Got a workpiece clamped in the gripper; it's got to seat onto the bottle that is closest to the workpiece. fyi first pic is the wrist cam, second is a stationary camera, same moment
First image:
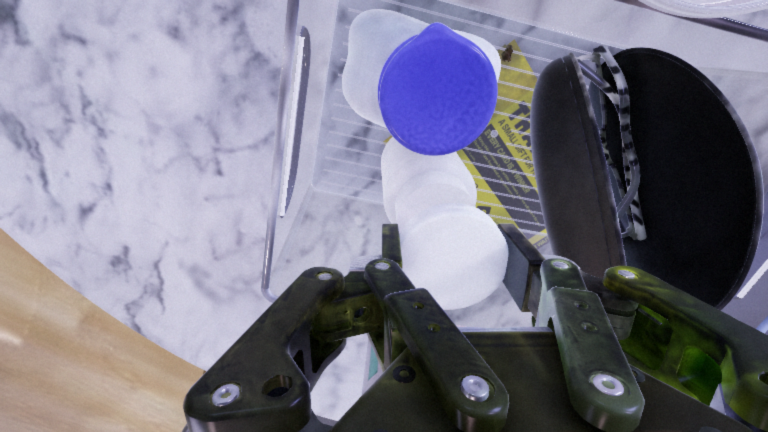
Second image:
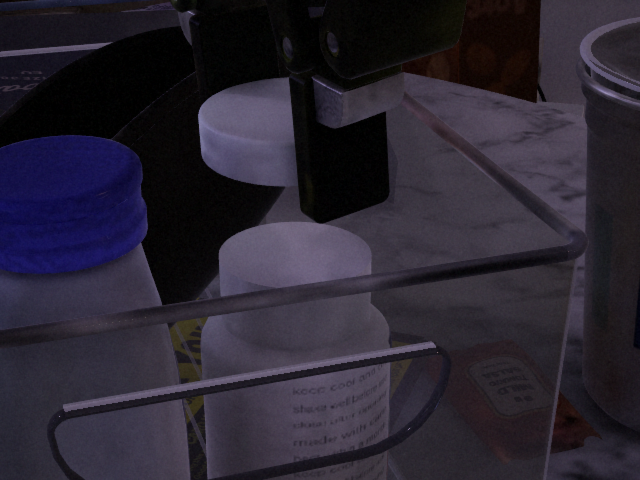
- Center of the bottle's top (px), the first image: (437, 220)
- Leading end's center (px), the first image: (448, 251)
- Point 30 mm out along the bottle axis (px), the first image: (447, 252)
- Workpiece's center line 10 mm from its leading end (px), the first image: (452, 263)
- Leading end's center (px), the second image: (293, 149)
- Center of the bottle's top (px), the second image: (295, 253)
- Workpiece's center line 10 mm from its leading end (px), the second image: (291, 112)
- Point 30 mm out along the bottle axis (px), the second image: (294, 147)
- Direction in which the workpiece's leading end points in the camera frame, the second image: [0.02, 0.89, 0.46]
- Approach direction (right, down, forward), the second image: [0.00, 0.90, 0.43]
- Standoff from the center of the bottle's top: 29.6 mm
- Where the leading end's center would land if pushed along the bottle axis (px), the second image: (293, 253)
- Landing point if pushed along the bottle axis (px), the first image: (437, 219)

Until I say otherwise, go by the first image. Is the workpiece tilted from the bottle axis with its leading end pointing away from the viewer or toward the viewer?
Away

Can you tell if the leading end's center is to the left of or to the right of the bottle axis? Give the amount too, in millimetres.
Right, 0.2 mm
